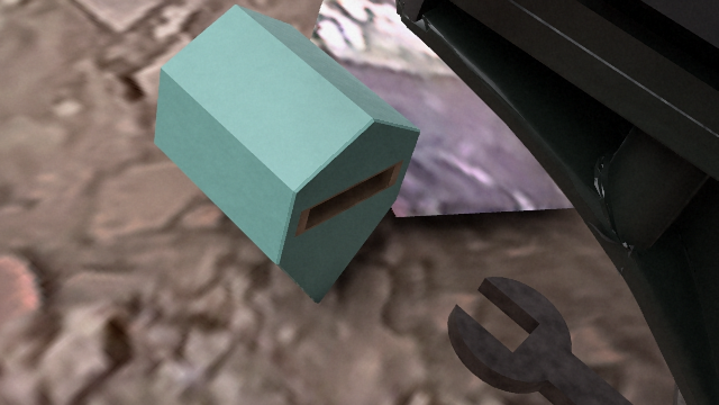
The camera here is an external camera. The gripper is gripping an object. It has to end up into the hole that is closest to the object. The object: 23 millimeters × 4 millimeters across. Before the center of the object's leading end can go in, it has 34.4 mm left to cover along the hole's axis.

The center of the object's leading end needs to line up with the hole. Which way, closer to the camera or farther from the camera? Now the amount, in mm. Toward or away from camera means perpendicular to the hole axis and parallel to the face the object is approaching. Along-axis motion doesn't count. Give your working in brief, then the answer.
Leading end at [467, 296], hole at [351, 197]
Gap along the axis ≈ 34.4 mm
Pushed straight in, it lands at [344, 186]
Its miss has a component of 11.8 px closer to the camera
Scale that way ≈ 2.03 px/mm
Offset = 11.8 / 2.03 = 5.8 mm
Answer: 5.8 mm farther
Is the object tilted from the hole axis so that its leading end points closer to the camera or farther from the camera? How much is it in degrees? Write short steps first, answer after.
If it were straight, the object would be seen about 75° from end-on
It's seen about 82° from end-on
Its back end leans 82 - 75 = 7° farther from the camera, so its leading end points closer to the camera
Answer: 7 degrees closer
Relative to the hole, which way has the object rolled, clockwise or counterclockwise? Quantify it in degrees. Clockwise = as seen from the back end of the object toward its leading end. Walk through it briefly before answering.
Across its leading end, its midline runs from [445, 316] to [487, 278]
Matched to the hole, that would run from [445, 316] to [487, 277]
So it's rolled about 1° clockwise
Answer: 1 degree clockwise
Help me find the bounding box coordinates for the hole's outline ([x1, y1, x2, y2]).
[304, 165, 395, 230]
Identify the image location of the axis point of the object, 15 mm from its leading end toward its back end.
[529, 350]
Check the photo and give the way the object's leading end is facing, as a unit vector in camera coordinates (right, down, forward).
[-0.73, -0.62, 0.29]
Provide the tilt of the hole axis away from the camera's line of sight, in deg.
65
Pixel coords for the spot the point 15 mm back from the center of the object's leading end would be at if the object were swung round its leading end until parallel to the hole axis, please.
[527, 350]
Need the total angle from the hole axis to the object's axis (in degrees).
7
